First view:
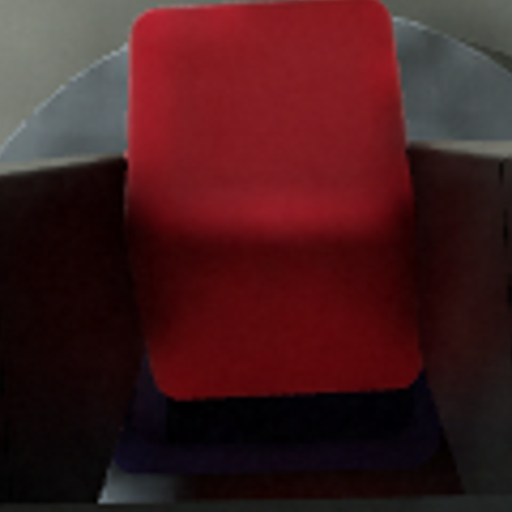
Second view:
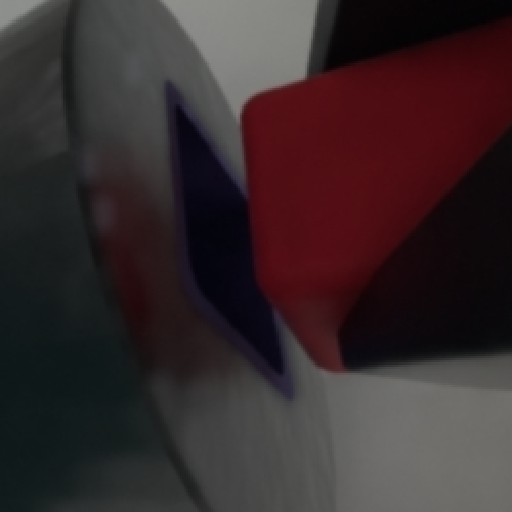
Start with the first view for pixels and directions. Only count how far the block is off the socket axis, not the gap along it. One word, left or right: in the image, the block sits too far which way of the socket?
right
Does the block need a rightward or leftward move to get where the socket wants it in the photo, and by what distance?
Leftward, 2 mm
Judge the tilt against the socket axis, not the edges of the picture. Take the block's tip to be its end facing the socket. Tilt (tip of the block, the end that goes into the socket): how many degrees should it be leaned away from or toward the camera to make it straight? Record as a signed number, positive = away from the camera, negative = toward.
3°
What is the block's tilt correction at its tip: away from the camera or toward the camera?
The tip needs 3° away from the camera.
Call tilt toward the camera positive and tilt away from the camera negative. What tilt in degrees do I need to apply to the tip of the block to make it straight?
-3°
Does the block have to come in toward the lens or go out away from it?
out
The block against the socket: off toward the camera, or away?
toward the camera
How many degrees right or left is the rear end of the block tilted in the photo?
5° right.
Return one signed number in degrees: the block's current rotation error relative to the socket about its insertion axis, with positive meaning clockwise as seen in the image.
-3
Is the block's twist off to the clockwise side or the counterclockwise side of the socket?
counterclockwise
